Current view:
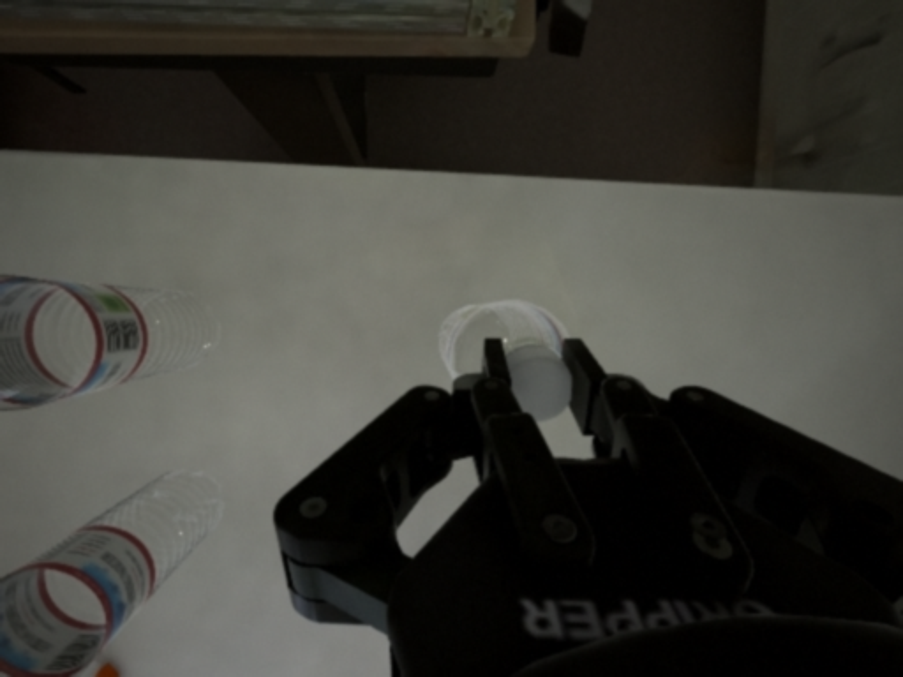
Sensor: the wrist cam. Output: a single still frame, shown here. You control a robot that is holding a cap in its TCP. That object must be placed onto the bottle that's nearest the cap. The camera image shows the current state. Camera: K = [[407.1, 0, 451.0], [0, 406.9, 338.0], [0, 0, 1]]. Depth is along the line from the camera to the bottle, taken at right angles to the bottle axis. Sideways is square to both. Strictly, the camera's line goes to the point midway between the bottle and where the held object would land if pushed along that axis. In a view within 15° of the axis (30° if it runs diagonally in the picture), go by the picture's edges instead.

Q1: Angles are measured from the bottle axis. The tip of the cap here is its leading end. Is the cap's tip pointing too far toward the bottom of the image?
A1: No
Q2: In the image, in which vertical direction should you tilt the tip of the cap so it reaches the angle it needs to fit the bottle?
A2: Down
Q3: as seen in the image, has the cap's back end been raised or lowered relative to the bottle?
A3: it's been lowered.
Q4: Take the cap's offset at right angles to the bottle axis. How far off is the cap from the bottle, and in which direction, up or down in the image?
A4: 2.0 mm down
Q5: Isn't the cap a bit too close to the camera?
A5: Yes
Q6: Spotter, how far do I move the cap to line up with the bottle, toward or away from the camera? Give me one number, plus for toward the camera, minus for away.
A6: -2.0 mm
